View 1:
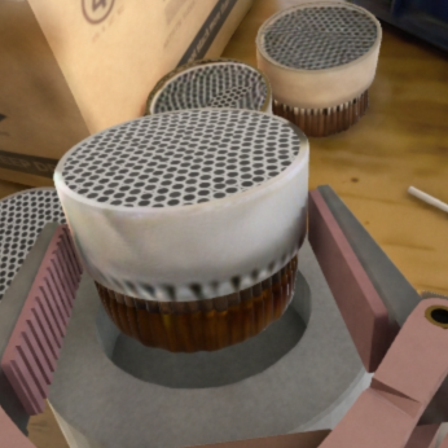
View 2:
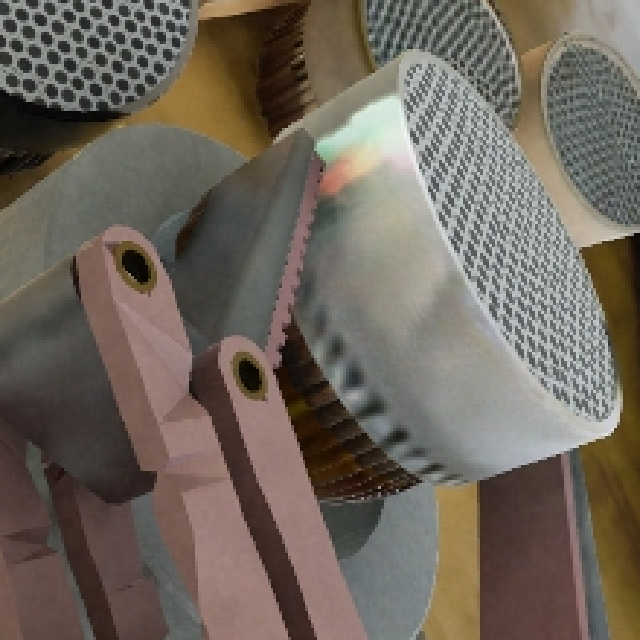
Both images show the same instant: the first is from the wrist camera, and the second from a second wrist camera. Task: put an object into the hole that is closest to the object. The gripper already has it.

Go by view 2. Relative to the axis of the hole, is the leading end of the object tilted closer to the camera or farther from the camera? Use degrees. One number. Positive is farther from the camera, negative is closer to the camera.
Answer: 0

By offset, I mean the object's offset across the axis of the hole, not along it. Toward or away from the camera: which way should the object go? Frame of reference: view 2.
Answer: Toward the camera

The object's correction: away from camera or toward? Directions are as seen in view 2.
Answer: Toward the camera.
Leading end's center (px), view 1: (199, 281)
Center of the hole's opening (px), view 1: (202, 299)
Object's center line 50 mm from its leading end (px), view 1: (182, 166)
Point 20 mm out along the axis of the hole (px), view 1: (195, 257)
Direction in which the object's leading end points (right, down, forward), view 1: [0.11, 0.83, 0.54]
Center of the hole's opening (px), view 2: (277, 372)
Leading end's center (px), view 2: (289, 341)
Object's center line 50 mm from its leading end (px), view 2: (486, 244)
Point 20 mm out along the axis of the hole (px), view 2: (350, 335)
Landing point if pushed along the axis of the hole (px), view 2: (280, 345)
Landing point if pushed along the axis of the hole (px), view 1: (199, 286)
